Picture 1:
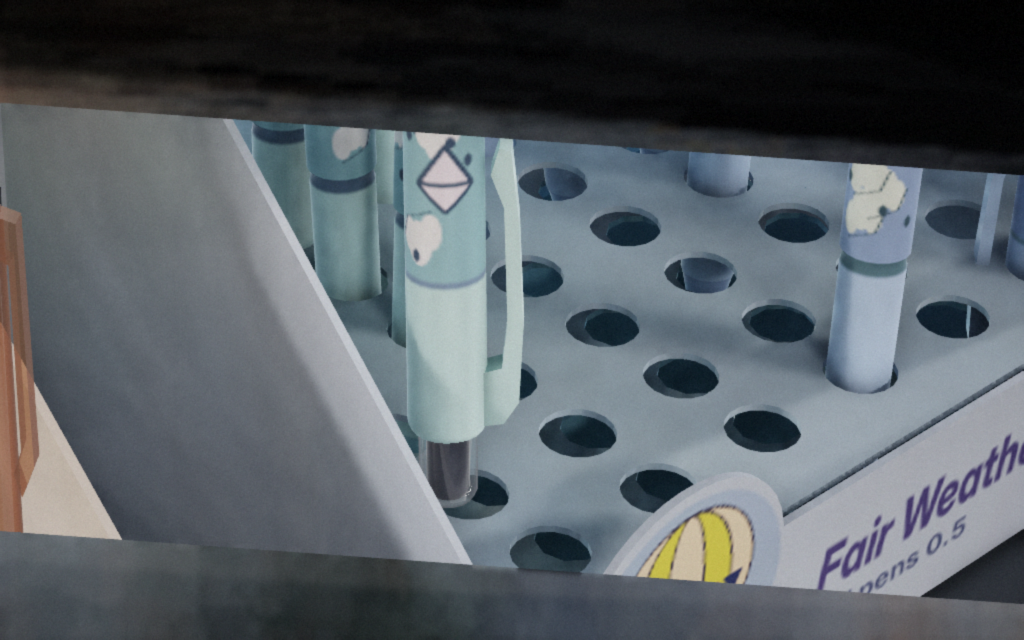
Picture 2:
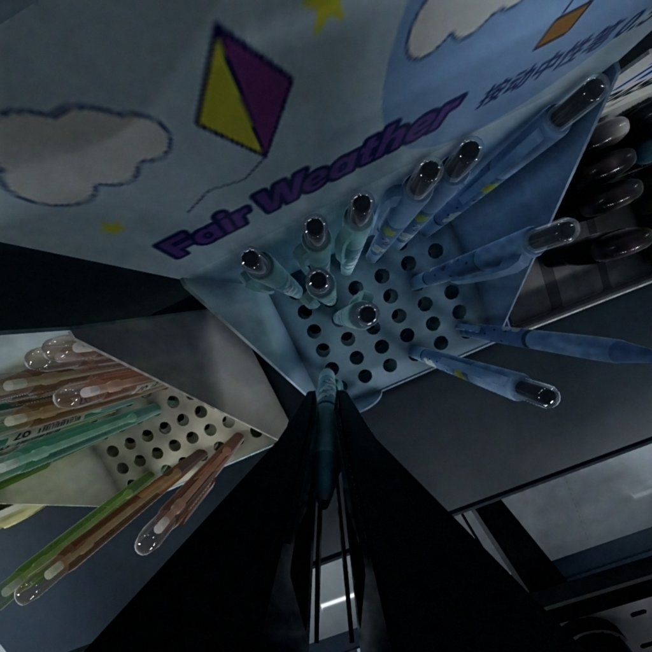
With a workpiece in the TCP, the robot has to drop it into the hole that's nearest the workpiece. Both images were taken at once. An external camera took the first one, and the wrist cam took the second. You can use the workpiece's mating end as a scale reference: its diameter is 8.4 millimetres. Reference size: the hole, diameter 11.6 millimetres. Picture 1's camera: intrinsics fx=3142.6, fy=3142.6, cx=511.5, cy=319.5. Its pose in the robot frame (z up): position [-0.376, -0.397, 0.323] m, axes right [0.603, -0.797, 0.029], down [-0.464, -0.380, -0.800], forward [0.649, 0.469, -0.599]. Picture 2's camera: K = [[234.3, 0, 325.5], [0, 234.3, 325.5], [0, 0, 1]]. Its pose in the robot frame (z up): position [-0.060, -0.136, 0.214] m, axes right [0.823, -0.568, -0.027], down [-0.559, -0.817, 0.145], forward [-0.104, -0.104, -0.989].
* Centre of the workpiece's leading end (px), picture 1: [448, 496]
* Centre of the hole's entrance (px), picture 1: [468, 494]
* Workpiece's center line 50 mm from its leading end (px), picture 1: [443, 184]
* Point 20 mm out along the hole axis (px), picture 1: [471, 385]
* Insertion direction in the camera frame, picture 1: [-0.03, 0.80, 0.60]
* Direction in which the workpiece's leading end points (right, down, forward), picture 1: [0.00, 0.88, 0.48]
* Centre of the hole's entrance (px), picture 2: [331, 368]
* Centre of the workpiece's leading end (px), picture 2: [327, 372]
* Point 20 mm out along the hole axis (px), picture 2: [331, 377]
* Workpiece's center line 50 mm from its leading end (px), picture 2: [326, 389]
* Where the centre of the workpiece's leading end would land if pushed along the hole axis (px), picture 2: [327, 371]
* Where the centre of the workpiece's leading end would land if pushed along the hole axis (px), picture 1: [448, 508]
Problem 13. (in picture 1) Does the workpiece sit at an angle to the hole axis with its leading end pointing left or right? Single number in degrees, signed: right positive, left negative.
2
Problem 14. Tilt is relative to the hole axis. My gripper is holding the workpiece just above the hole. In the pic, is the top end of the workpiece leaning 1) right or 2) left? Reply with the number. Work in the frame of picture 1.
2
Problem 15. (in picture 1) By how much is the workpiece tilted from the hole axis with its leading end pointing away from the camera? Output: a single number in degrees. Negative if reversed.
-8
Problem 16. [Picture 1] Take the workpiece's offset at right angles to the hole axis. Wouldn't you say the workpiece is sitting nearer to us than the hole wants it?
Yes
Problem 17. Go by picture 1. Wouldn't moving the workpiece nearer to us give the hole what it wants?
No
